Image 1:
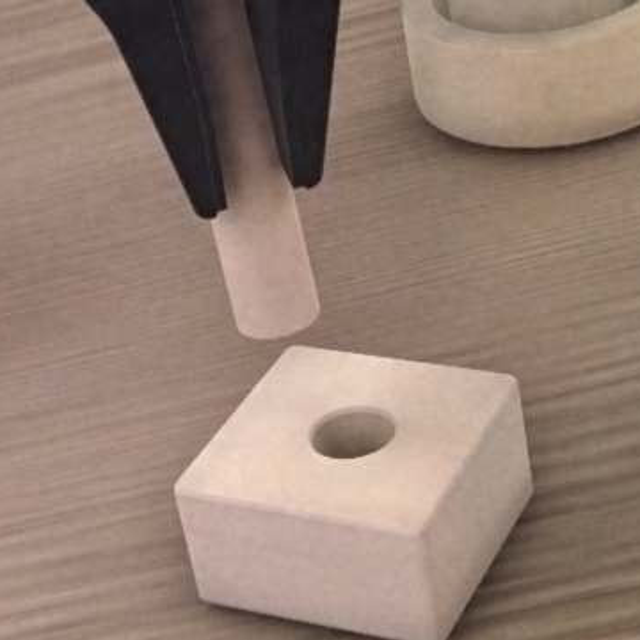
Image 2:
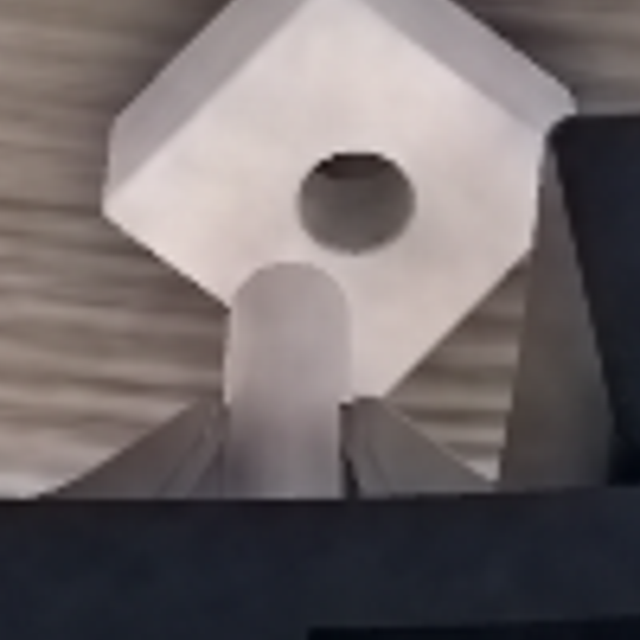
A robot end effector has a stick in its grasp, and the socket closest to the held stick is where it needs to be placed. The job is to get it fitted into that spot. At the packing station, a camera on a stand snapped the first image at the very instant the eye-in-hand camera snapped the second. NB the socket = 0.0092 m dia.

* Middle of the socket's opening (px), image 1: (352, 429)
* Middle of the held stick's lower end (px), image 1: (279, 320)
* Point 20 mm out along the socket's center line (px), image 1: (323, 278)
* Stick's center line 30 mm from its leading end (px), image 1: (216, 60)
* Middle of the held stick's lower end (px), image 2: (289, 312)
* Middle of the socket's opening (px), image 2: (356, 205)
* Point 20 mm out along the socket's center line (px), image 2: (365, 332)
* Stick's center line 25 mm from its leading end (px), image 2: (287, 467)
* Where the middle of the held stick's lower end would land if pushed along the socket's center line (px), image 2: (288, 208)
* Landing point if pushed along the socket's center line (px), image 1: (304, 444)
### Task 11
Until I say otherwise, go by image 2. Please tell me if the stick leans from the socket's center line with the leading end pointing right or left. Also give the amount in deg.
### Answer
Right, 1 degree
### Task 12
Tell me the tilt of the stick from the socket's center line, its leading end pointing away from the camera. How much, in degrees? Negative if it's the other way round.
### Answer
6
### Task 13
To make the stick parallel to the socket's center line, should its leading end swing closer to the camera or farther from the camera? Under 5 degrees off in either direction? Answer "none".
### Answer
Closer
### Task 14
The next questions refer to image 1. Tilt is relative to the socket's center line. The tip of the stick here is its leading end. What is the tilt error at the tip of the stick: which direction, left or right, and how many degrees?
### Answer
Right, 2°
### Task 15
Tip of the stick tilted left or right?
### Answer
Right
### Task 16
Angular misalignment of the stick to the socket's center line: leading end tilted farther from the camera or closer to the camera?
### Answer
Closer
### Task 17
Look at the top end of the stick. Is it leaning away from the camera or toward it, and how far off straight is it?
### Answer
Away from the camera, 6 degrees
